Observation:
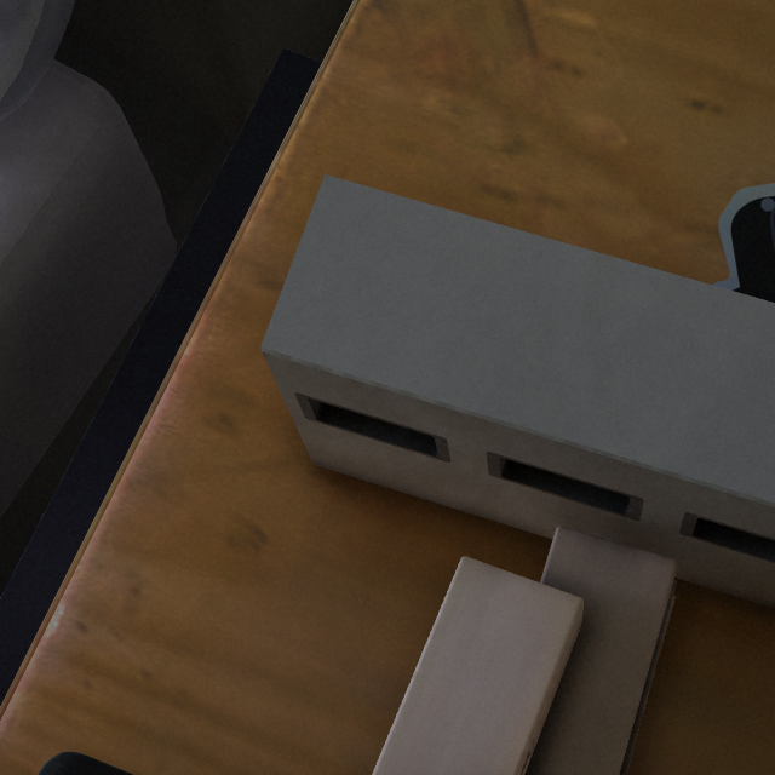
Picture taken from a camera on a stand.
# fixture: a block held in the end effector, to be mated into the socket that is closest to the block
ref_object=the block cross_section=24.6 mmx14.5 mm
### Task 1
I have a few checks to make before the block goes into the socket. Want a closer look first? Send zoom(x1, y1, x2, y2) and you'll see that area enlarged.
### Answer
zoom(280, 335, 720, 775)
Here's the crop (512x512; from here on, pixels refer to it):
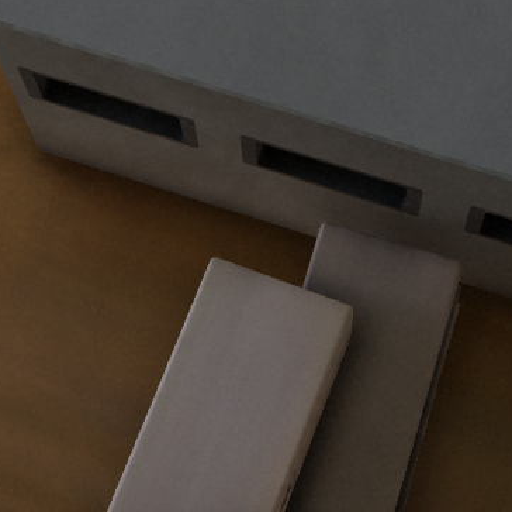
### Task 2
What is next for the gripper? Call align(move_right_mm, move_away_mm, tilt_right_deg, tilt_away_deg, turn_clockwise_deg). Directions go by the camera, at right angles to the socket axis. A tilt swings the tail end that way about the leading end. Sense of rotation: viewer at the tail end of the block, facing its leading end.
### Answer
align(1.5, -1.1, 3, 8, 2)
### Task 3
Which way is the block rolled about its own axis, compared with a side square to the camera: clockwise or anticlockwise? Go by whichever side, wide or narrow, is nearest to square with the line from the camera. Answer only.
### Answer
anticlockwise
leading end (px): (282, 294)
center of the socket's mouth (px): (330, 176)
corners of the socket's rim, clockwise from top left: (254, 141), (407, 188), (403, 210), (257, 164)
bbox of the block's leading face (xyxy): [211, 253, 354, 333]
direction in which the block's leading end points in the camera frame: [0.38, -0.85, 0.37]
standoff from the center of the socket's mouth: 21 mm
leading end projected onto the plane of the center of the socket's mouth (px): (321, 174)
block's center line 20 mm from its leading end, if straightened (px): (245, 410)
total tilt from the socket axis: 9 degrees
